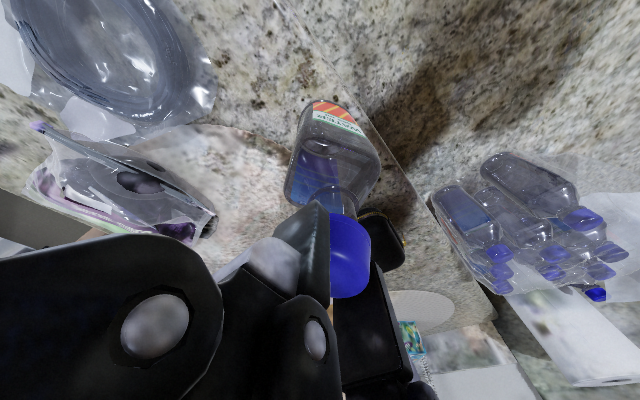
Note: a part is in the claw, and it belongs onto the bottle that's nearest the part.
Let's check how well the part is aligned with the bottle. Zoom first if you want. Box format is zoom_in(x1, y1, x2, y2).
zoom_in(280, 140, 440, 300)
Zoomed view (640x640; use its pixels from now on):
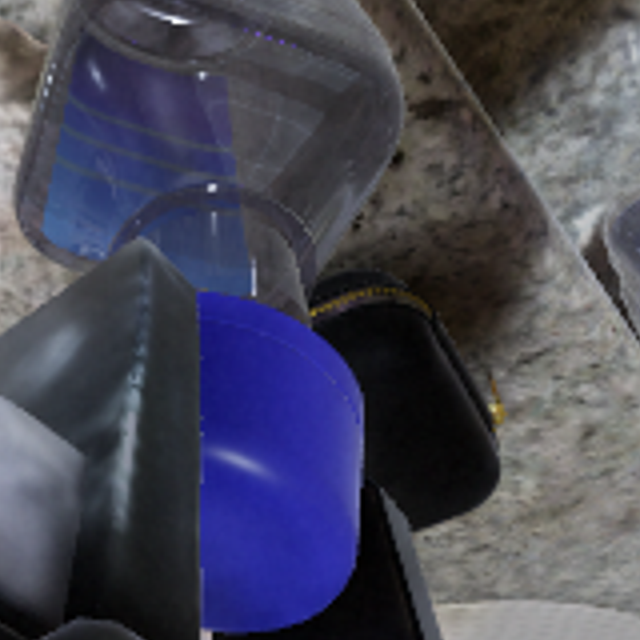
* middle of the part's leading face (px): (214, 399)
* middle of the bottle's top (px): (217, 348)
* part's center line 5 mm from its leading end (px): (205, 436)
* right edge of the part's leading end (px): (364, 415)
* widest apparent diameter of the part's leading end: 293 px
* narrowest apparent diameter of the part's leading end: 192 px
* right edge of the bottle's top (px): (314, 340)
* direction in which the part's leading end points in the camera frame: [0.23, -0.59, 0.77]
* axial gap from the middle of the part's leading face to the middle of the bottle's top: 17.4 mm
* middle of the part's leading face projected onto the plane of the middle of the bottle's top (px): (205, 289)
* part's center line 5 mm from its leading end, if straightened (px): (217, 438)
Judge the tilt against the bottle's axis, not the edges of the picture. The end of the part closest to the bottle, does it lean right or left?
It leans right.
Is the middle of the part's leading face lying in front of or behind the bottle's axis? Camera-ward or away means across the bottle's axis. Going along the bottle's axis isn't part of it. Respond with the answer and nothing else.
in front
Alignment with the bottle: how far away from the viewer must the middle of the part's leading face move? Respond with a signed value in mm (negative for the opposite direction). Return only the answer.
10.8
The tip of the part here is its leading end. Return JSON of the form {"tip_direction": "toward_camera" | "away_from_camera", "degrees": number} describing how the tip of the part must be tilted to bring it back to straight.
{"tip_direction": "toward_camera", "degrees": 2}
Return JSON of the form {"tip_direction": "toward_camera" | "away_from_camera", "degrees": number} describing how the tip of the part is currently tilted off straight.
{"tip_direction": "away_from_camera", "degrees": 2}
